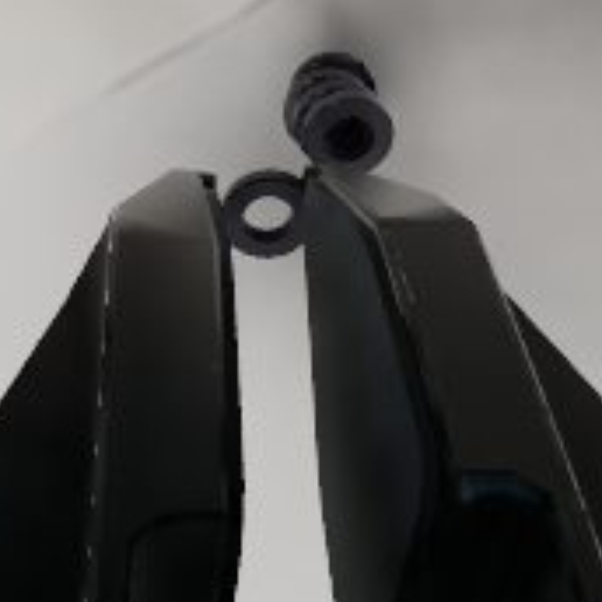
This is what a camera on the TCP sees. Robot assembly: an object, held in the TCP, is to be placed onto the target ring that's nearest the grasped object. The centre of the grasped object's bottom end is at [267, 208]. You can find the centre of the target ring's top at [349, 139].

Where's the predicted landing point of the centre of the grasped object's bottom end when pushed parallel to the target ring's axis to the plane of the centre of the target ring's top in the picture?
[263, 180]

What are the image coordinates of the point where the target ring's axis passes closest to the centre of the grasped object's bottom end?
[357, 166]

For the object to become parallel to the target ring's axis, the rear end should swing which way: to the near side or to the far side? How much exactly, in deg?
Far side, 1°

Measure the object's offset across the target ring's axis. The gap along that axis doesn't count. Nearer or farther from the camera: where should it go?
nearer

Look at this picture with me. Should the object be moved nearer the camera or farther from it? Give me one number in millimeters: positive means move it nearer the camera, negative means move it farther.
+3 mm
